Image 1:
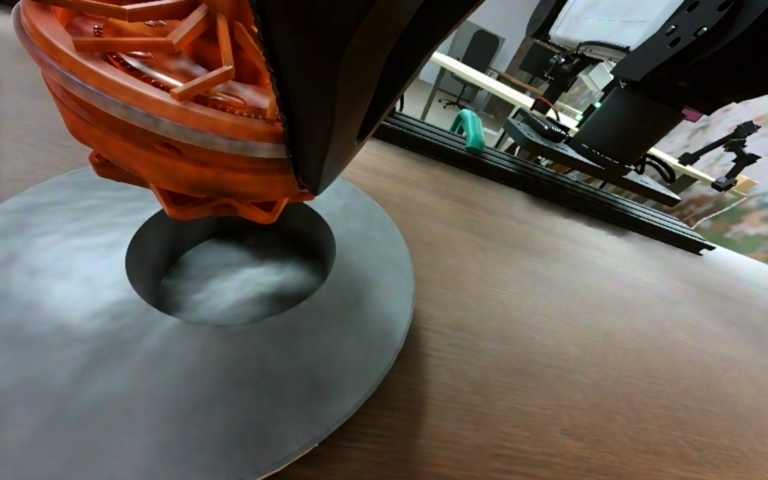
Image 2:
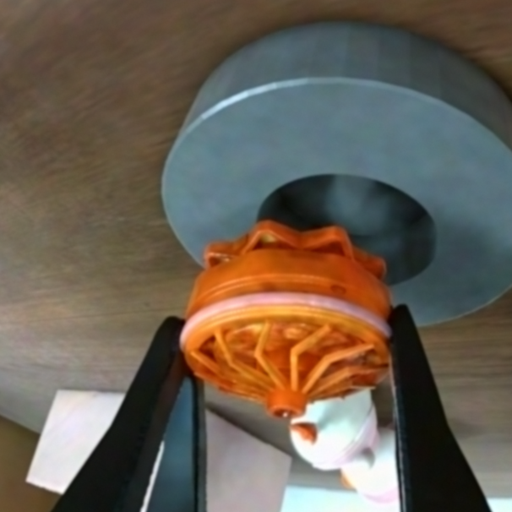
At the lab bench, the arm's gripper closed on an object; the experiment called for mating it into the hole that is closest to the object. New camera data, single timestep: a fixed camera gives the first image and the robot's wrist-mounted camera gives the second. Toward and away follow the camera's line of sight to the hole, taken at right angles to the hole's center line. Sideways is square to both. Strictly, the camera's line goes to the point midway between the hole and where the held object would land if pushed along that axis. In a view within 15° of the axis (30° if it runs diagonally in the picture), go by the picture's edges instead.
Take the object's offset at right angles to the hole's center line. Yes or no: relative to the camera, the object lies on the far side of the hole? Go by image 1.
Yes
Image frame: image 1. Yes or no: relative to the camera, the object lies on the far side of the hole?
Yes
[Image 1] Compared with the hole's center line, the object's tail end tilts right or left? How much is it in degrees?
right, 6°
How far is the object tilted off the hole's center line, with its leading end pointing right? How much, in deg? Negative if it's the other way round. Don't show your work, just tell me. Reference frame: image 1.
-6
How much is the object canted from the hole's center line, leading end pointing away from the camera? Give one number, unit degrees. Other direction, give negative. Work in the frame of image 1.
+6
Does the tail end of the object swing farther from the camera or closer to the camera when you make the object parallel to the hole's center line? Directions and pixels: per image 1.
farther
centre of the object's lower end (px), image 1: [228, 158]
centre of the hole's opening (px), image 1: [249, 240]
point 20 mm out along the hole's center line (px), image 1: [243, 186]
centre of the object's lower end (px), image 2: [292, 280]
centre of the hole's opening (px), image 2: [346, 238]
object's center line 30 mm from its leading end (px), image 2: [287, 388]
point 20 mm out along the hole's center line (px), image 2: [337, 298]
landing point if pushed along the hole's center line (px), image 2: [304, 222]
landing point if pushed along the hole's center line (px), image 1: [236, 212]
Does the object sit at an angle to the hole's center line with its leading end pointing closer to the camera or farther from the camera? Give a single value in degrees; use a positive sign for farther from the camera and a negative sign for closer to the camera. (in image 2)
+3
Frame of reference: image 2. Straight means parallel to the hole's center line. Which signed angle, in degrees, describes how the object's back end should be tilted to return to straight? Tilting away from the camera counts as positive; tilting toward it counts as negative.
+3°
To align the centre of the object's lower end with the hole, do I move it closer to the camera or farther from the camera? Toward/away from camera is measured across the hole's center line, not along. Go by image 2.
farther
